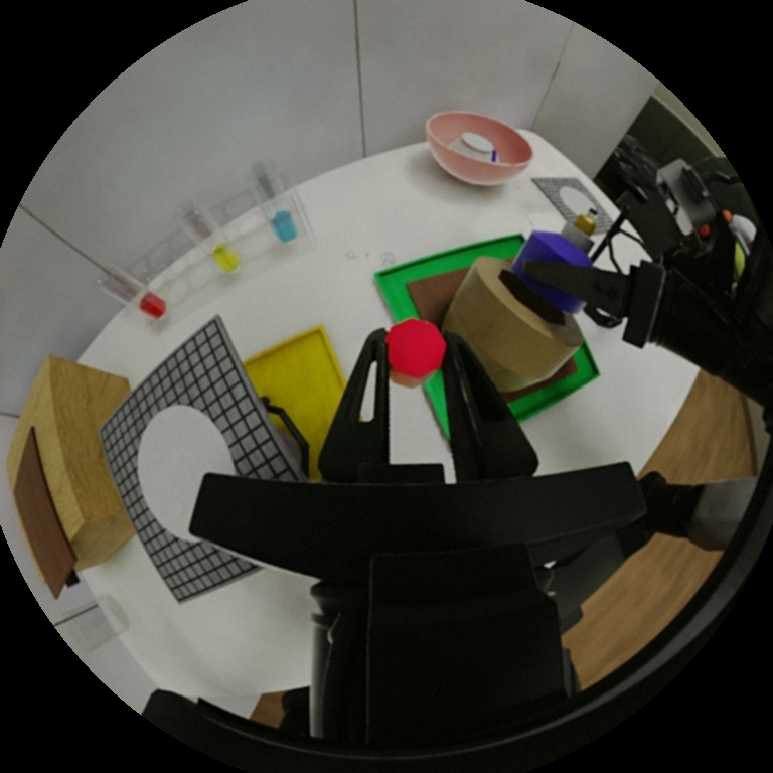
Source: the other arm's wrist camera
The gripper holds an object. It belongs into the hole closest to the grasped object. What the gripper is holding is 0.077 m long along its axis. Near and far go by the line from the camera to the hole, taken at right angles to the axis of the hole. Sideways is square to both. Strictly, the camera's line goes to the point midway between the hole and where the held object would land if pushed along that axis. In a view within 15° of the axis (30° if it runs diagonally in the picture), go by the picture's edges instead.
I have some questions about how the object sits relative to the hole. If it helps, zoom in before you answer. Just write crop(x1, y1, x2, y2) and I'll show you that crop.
crop(450, 200, 640, 390)
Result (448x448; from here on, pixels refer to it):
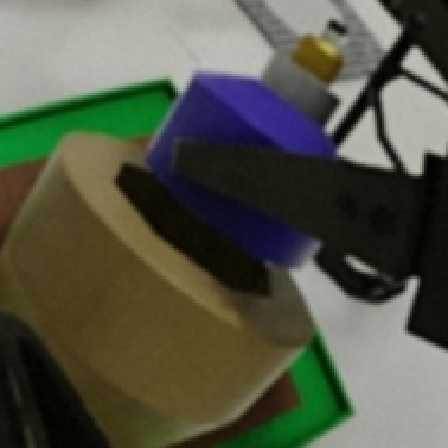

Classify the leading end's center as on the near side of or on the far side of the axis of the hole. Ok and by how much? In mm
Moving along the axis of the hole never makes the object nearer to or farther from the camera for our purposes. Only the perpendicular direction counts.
Hard to tell from this view: somewhere between 3.0 mm to the far side and 15.0 mm to the far side. A closer look or another angle would help.

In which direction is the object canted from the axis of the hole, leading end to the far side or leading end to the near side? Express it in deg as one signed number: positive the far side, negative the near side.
0

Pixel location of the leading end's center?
(224, 205)

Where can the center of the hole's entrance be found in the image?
(197, 226)

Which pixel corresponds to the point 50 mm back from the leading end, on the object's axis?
(300, 88)

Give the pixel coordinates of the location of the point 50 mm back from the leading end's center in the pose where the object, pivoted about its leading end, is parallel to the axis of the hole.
(304, 91)
